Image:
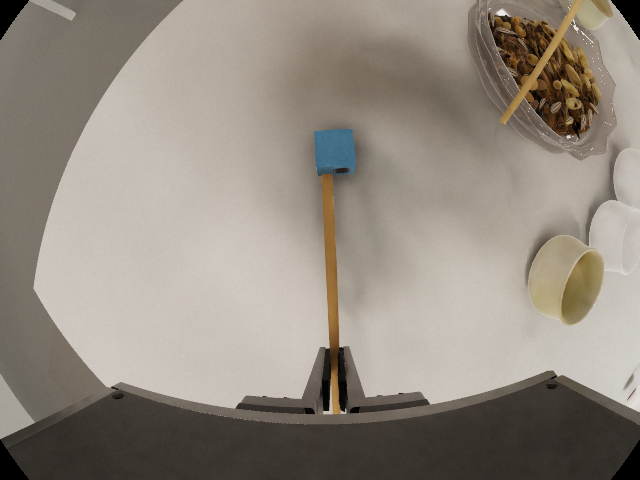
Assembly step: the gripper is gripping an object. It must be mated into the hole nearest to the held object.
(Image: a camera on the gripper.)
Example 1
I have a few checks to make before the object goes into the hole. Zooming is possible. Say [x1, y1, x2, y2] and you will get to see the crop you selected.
[260, 130, 360, 230]
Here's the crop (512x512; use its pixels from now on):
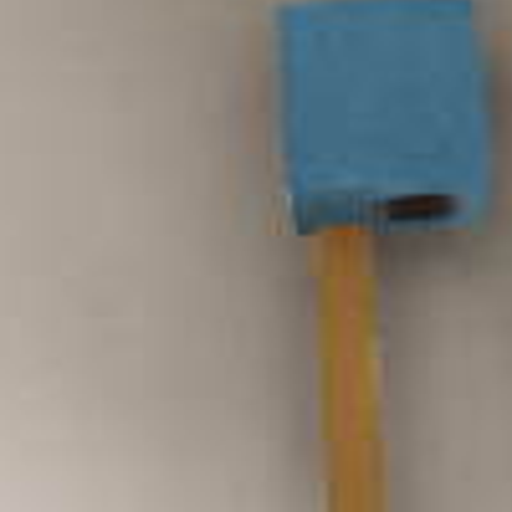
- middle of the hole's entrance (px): [416, 208]
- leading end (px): [341, 228]
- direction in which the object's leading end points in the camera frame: [-0.05, -1.00, 0.00]
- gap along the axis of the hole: 1.0 mm
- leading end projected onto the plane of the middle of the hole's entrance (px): [341, 220]
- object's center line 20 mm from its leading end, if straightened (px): [350, 387]

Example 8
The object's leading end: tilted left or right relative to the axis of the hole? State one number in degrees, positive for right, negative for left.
0

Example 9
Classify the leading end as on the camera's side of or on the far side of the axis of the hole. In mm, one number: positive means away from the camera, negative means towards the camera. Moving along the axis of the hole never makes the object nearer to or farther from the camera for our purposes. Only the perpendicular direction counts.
3.0

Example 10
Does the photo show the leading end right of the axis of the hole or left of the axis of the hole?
left

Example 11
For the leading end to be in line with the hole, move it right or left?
right

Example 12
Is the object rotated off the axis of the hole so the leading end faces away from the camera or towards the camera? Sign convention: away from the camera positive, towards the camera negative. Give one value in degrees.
-3
